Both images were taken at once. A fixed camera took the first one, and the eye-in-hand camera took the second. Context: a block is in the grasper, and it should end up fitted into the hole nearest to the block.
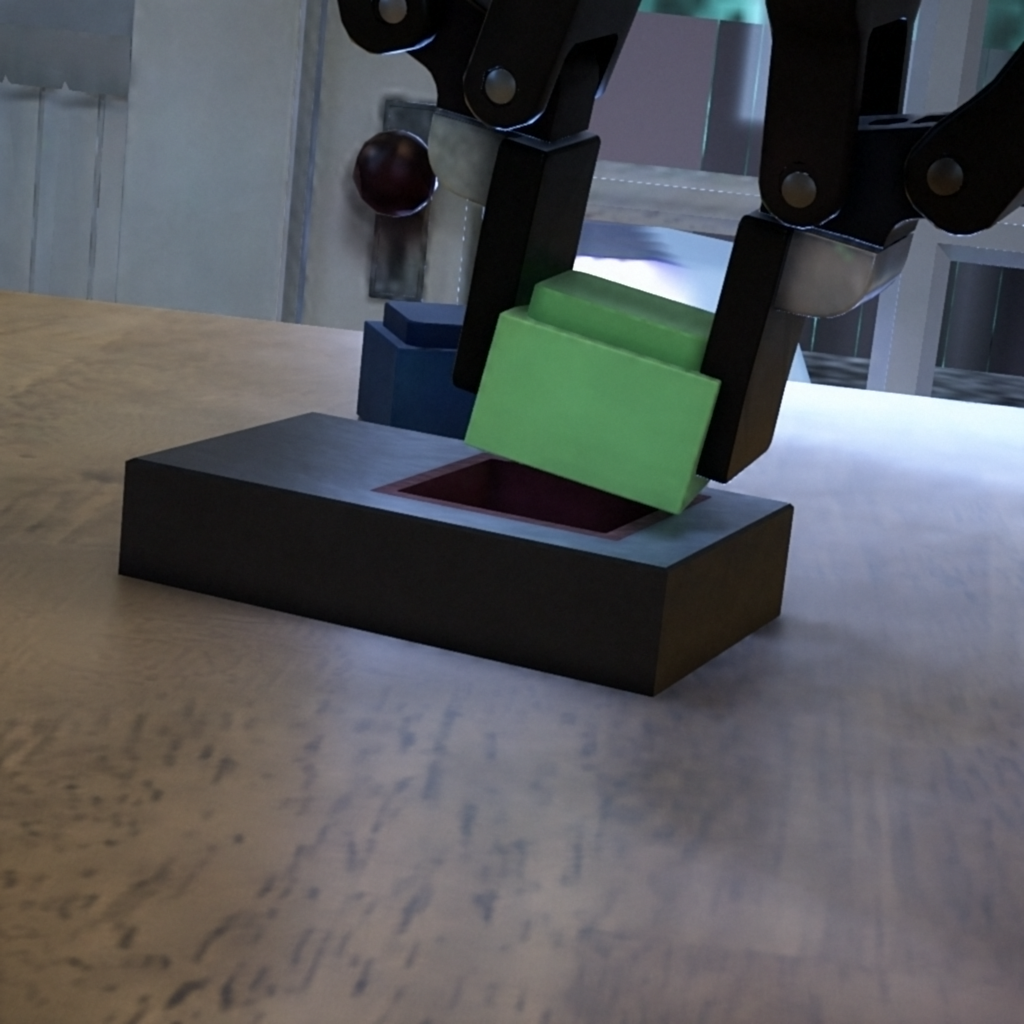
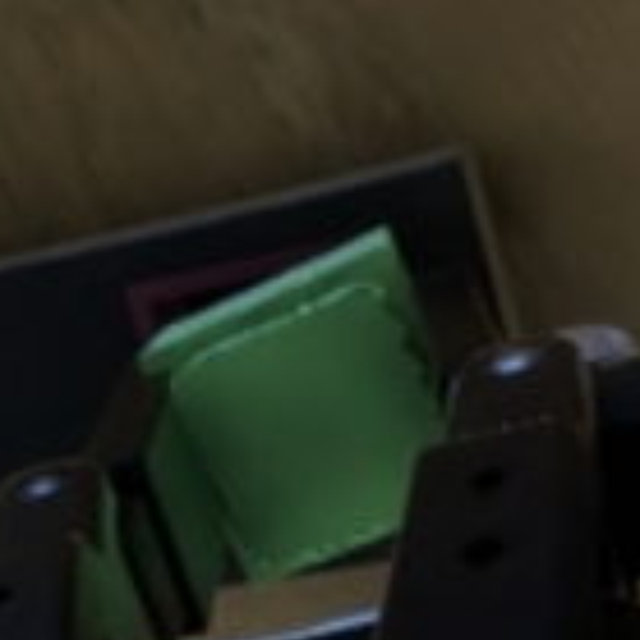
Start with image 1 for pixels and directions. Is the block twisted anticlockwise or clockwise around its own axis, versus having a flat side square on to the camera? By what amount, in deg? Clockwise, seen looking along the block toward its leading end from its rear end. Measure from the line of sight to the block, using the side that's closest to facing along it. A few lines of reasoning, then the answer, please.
Across its leading end, its midline runs from [490, 427] to [697, 495]
Square to the camera, that would run from [487, 430] to [699, 492]
So it's rolled about 9° clockwise
Answer: 9° clockwise
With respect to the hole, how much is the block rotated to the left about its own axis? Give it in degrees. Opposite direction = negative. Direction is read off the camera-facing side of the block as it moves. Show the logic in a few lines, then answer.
Across its leading end, its midline runs from [490, 427] to [697, 495]
Matched to the hole, that would run from [497, 425] to [692, 498]
So it's rolled about 11° to the right
Answer: -11
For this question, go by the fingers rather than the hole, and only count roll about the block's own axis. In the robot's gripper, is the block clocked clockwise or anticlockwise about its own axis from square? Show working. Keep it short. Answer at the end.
Across its leading end, its midline runs from [490, 427] to [697, 495]
Square in the fingers, that would run from [495, 425] to [693, 498]
So it's rolled about 9° anticlockwise
Answer: Anticlockwise
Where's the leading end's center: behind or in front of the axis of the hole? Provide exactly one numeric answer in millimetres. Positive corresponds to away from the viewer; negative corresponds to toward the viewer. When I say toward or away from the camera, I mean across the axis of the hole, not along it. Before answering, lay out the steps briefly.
Image 1: leading end at [593, 461], hole at [545, 493]
Image 2: leading end at [326, 386], hole at [290, 389]
Let g be the gap along the axis, d the offset away from image 1's camera, and s the offset to the right in image 1
s ≈ 6.3 mm
In image 1 it looks 5.3 mm out along the axis: 0.98 g + 0.22 d = 5.3
In image 2 it looks 3.5 mm across the axis (right is positive): -0.95 d + 0.31 s = 3.5
Solving: g = 5.8 mm, d = -1.6 mm
Answer: -1.6
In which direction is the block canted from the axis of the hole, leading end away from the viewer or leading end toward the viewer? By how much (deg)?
1° away
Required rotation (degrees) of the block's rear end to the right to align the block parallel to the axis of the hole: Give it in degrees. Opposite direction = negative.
-10
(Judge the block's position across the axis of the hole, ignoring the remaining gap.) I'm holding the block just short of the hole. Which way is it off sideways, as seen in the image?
Right.
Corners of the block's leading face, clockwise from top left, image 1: [462, 444], [516, 412], [714, 477], [678, 516]
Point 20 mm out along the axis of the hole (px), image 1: [560, 357]
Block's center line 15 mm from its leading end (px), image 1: [622, 362]
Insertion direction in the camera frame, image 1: [-0.10, 0.97, 0.22]
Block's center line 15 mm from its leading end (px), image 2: [320, 413]
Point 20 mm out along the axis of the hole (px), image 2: [253, 438]
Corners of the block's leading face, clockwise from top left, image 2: [163, 329], [385, 225], [488, 439], [267, 536]
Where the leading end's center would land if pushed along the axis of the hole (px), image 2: [334, 373]
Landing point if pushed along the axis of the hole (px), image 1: [588, 500]
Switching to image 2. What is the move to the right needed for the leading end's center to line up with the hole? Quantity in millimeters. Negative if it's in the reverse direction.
-5.9
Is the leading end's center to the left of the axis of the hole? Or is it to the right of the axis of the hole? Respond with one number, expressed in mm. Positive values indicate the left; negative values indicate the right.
-5.9
